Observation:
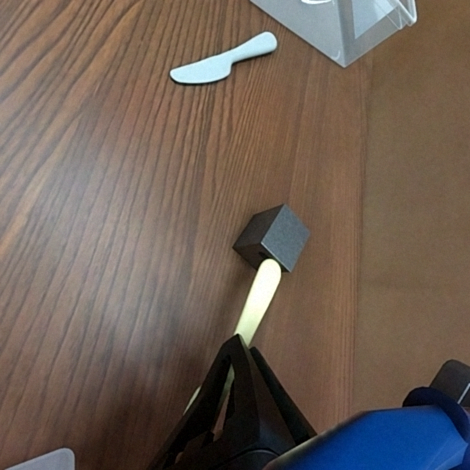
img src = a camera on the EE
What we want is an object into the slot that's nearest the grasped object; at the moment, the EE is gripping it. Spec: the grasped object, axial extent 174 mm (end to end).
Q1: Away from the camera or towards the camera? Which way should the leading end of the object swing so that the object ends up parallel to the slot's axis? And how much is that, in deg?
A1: 8° towards
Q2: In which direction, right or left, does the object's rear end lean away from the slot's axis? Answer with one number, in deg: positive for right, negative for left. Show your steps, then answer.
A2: Leading end at (274, 262)
50 mm back along its center line: (252, 314)
If it were straight, that would be at (246, 313)
The difference has a component of 5.3 px right
At about 1.37 px/mm, that's 5.3 / 1.37 = 3.9 mm
Its rear end leans asin(3.9 / 50) = 4° that way, so its leading end points left
=> 4
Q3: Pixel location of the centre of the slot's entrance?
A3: (268, 260)
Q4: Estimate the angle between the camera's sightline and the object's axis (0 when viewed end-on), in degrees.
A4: 57
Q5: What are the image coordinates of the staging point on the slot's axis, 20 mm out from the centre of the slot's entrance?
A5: (257, 278)
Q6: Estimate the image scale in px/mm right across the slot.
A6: 1.2
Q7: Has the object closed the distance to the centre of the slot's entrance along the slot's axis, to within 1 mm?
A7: yes
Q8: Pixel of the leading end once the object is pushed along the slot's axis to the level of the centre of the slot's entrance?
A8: (274, 261)
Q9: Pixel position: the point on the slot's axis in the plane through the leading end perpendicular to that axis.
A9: (268, 260)
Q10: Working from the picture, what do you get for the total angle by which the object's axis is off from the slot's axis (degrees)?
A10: 9
